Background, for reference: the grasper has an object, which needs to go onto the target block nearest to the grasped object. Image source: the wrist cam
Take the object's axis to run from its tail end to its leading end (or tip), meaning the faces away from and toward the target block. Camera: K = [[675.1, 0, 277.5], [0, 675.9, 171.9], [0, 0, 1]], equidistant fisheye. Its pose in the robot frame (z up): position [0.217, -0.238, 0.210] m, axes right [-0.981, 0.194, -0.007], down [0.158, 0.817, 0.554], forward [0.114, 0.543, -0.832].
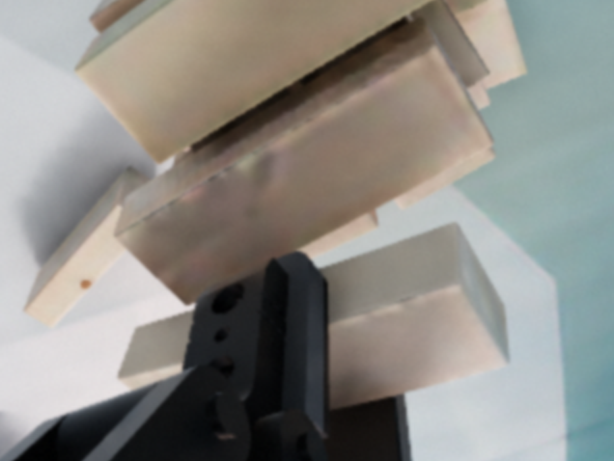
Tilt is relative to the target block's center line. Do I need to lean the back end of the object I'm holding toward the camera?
Yes.
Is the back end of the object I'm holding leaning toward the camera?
No.
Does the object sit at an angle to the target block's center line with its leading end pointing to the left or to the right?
Right
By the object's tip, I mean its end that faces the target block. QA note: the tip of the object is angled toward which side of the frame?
Right
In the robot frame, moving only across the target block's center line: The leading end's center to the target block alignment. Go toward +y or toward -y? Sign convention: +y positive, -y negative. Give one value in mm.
-23.7
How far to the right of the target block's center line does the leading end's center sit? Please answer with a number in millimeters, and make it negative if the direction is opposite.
1.5
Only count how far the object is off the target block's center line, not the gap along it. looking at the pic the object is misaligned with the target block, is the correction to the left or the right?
to the left
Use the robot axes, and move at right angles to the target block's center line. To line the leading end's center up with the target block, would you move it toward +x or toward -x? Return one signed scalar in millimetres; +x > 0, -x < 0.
-2.1
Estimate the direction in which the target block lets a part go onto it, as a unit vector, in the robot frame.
[0.00, 0.00, -1.00]
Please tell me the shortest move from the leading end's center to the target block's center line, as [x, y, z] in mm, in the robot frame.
[-2.1, -23.7, 0.0]
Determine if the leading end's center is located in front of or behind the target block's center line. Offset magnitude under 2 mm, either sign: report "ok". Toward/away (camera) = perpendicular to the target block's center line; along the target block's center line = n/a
Behind
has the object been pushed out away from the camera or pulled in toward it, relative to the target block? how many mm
pushed out away from the camera, 23.7 mm
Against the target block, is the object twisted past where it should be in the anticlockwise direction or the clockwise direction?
clockwise
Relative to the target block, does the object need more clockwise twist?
No.
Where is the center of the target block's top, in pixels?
(295, 193)
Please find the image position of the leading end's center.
(307, 320)
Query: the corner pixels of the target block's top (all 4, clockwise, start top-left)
(108, 236), (437, 40), (498, 145), (186, 310)
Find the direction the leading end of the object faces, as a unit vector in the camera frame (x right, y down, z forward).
[0.16, -0.61, 0.78]
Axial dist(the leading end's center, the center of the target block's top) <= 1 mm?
No
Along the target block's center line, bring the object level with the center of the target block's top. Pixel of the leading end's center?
(306, 283)
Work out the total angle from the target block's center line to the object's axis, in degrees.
10°
